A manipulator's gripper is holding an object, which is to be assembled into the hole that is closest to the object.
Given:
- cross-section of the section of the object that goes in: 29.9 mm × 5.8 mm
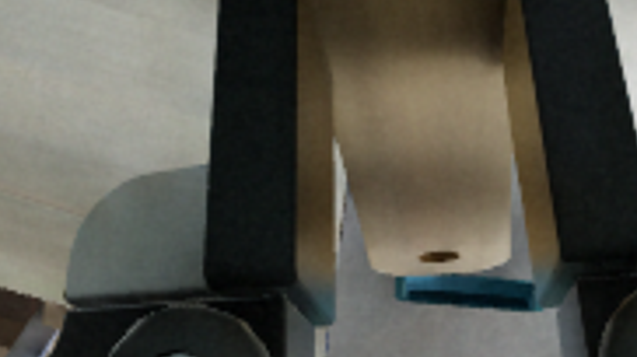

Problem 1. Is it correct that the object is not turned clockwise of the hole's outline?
Yes

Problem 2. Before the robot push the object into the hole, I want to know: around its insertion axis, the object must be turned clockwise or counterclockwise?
Clockwise

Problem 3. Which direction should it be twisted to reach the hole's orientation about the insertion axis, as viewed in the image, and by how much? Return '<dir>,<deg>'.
clockwise,8

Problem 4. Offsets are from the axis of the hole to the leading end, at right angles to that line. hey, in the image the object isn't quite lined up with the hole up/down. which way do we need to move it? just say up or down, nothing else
down

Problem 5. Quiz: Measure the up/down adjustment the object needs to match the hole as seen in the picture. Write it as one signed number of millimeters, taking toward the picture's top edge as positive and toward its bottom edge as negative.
-4.6 mm

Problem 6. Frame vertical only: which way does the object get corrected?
Toward the bottom

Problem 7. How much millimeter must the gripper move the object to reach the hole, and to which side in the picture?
6.6 mm to the right

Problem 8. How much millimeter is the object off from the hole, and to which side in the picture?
6.6 mm to the left

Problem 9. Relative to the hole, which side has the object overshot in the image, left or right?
Left
